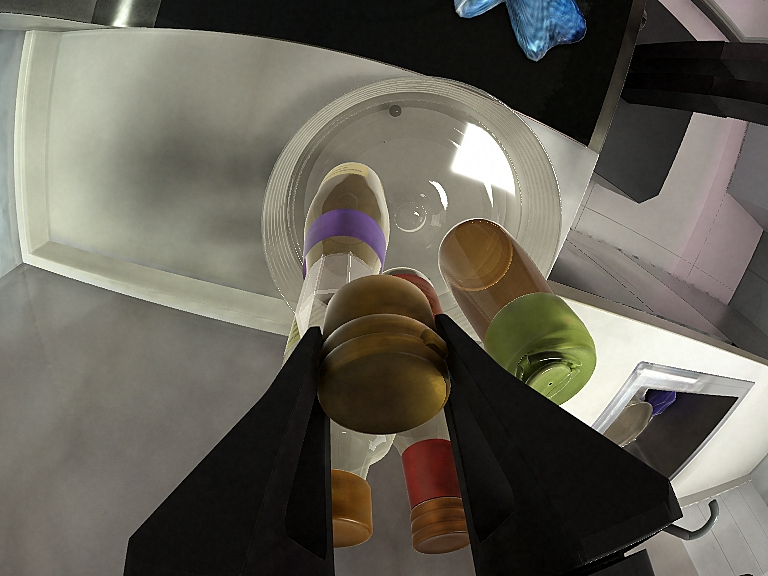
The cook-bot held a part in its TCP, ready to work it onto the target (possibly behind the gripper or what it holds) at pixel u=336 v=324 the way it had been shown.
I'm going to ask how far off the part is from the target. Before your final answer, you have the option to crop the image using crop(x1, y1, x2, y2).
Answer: crop(220, 200, 500, 480)
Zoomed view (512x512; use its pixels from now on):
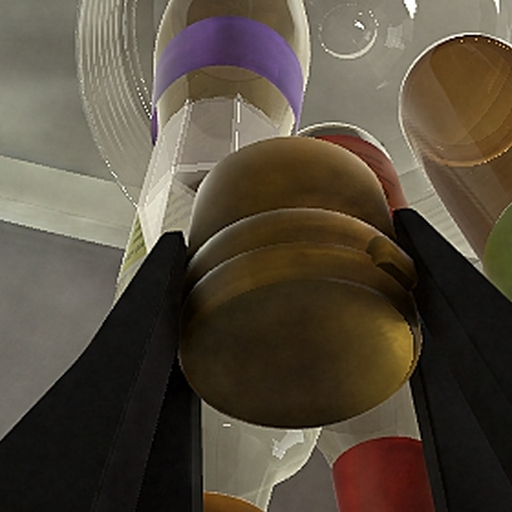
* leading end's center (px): (289, 218)
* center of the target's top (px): (213, 227)
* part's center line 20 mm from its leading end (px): (296, 298)
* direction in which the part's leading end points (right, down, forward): [-0.06, -0.53, 0.85]
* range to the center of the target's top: 12.1 cm
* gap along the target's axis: 4 mm
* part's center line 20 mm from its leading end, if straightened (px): (295, 291)
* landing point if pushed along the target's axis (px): (288, 207)

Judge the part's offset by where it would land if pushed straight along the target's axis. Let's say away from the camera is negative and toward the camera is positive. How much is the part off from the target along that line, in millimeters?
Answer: +5 mm

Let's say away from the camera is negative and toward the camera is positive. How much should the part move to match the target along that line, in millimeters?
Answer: -5 mm

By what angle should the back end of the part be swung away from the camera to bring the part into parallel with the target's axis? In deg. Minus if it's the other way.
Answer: -4

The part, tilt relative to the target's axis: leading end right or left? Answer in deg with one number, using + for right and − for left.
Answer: 0
